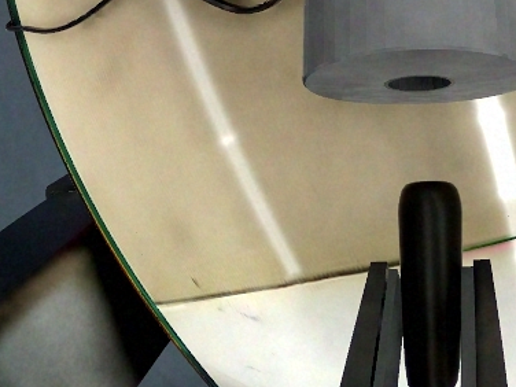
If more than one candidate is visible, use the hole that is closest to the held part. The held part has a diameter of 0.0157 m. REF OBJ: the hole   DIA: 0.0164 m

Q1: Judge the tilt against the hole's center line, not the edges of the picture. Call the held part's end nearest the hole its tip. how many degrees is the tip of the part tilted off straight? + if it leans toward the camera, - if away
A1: -5°
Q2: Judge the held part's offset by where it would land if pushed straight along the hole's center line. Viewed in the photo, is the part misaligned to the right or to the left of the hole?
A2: Right
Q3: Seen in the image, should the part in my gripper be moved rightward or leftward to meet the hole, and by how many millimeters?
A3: Leftward, 1.5 mm
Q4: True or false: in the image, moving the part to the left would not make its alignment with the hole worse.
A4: True
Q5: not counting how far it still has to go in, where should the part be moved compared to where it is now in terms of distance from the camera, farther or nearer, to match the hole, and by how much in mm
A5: farther, 5.3 mm
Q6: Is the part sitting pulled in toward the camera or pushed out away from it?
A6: Pulled in toward the camera, 5.3 mm.
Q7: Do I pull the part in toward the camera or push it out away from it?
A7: Push it out away from the camera, 5.3 mm.
